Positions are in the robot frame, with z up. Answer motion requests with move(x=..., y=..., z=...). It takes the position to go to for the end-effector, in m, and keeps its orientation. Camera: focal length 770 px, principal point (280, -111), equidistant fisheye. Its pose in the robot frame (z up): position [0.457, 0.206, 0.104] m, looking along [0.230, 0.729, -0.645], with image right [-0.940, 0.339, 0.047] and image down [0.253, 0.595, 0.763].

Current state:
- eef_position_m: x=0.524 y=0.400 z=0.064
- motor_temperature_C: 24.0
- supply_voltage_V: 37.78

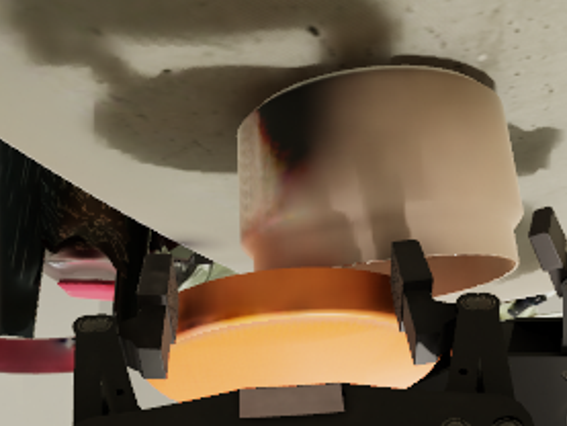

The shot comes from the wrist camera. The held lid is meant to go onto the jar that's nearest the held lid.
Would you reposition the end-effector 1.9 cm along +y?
move(x=0.524, y=0.419, z=0.064)
